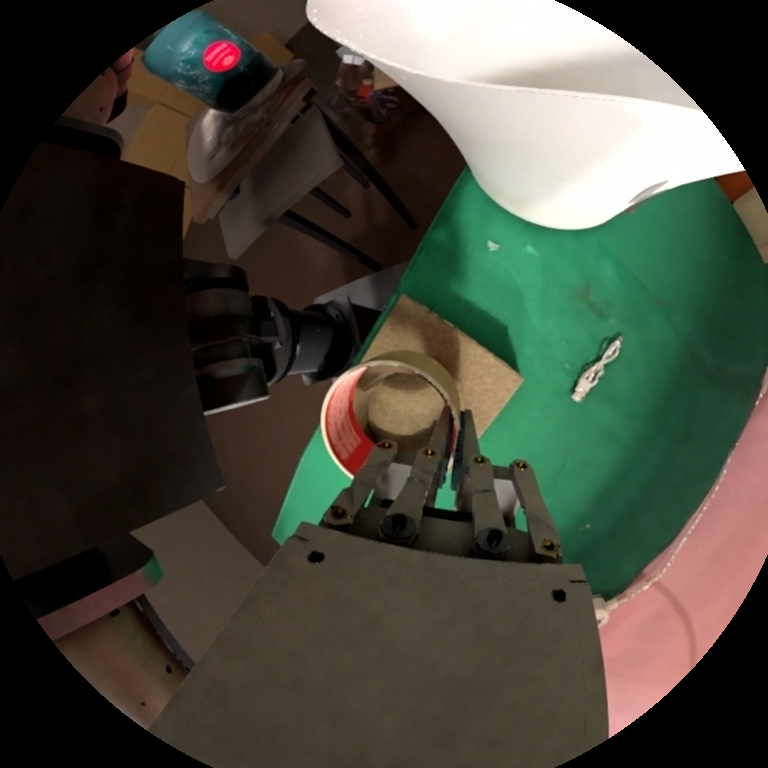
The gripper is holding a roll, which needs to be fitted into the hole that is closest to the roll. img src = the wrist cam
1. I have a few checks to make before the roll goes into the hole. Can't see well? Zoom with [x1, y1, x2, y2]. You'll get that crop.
[310, 280, 550, 520]
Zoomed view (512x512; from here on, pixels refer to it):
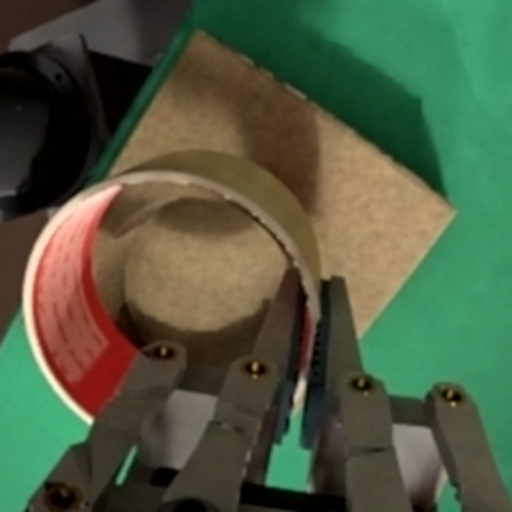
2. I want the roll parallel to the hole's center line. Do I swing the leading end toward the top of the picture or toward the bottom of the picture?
Down
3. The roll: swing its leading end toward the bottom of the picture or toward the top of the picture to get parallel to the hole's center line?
Down
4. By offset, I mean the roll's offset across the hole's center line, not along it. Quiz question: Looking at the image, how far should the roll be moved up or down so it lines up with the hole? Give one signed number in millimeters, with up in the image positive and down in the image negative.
-20 mm
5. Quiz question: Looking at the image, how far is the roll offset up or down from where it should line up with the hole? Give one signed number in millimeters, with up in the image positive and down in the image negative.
+20 mm
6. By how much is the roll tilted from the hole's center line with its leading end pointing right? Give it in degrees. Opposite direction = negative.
-8
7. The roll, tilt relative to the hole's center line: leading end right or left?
Left
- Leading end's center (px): (199, 270)
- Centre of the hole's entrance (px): (190, 306)
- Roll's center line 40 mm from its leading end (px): (171, 313)
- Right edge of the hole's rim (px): (299, 316)
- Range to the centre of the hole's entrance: 23.7 cm
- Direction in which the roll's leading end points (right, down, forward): [0.25, -0.22, 0.94]
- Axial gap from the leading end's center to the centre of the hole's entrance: 24 mm
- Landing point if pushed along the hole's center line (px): (220, 258)
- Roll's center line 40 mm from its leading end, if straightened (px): (152, 298)
